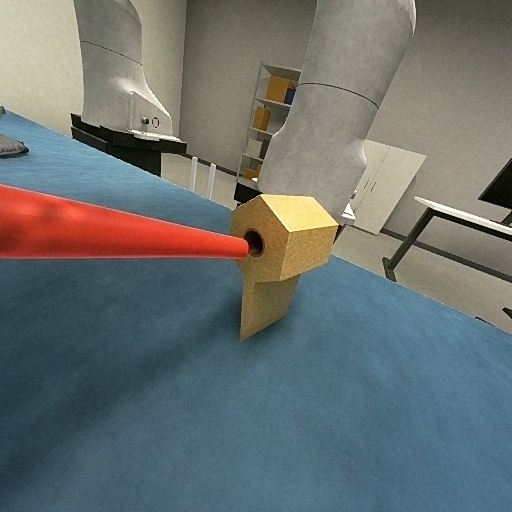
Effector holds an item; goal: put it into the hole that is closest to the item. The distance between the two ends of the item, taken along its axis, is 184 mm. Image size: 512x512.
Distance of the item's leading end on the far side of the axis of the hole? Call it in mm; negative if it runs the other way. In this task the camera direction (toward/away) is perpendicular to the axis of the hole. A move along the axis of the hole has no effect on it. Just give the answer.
+1.0
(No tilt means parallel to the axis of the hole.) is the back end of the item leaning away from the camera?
no
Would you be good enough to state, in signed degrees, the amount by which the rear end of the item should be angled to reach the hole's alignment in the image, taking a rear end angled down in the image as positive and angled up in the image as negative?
+12°
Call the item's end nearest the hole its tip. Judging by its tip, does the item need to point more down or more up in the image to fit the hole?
up
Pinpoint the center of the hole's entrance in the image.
(253, 242)
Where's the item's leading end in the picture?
(241, 248)
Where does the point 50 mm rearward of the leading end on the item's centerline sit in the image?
(74, 227)
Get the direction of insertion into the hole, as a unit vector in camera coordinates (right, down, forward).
[0.72, -0.17, 0.67]
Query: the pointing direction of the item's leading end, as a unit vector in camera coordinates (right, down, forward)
[0.62, 0.06, 0.78]
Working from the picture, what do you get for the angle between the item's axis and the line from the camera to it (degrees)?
43°
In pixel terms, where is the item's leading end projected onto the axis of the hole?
(242, 244)
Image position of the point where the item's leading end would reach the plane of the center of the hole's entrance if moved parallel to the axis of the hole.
(252, 246)
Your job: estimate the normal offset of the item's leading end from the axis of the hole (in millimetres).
1.8 mm
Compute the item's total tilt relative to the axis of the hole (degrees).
16°
